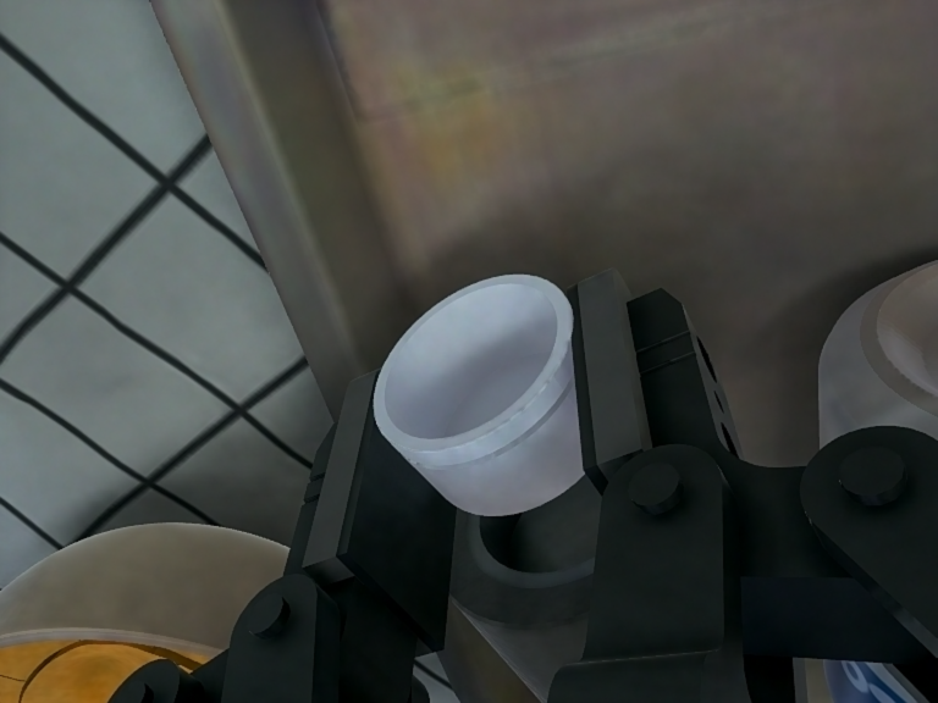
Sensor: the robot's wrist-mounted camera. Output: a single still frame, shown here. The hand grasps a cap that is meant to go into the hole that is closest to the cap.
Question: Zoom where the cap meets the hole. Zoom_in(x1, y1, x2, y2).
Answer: zoom_in(390, 240, 840, 690)
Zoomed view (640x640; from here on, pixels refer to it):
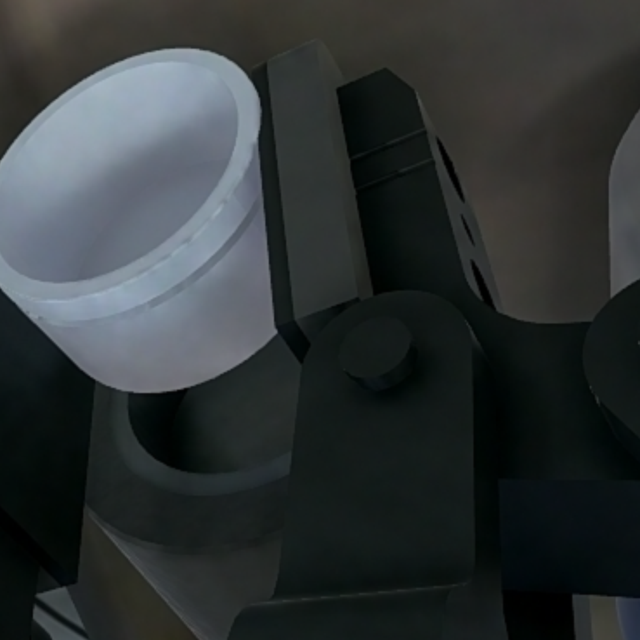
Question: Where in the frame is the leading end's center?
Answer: (192, 269)
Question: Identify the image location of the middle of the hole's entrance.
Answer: (250, 354)
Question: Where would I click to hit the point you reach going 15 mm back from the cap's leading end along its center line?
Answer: (119, 177)
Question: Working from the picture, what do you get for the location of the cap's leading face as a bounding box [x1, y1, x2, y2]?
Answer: [65, 154, 329, 398]
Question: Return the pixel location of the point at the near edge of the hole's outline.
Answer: (309, 439)
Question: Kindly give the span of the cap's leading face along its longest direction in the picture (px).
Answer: 297 px
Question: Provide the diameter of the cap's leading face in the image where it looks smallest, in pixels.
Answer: 203 px
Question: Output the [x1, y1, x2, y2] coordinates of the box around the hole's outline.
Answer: [127, 249, 383, 474]
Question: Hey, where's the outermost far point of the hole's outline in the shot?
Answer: (202, 284)
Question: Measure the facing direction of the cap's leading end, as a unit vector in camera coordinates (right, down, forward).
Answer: [0.50, 0.63, 0.59]
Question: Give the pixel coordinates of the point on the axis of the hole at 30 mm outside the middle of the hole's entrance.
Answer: (116, 161)
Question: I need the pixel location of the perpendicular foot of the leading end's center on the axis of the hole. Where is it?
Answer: (180, 253)
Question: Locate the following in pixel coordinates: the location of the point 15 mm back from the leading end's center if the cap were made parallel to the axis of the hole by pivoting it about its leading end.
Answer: (119, 164)
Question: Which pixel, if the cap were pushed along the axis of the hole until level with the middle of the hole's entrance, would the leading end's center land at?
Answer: (262, 371)
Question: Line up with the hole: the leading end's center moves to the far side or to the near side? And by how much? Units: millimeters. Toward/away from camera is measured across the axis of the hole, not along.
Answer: far side, 3 mm
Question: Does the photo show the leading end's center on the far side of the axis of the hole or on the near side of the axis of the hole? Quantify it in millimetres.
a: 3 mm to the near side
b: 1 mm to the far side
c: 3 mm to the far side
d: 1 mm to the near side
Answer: a
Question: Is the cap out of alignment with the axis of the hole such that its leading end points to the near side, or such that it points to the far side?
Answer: far side
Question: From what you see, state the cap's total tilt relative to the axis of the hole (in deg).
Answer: 8 deg
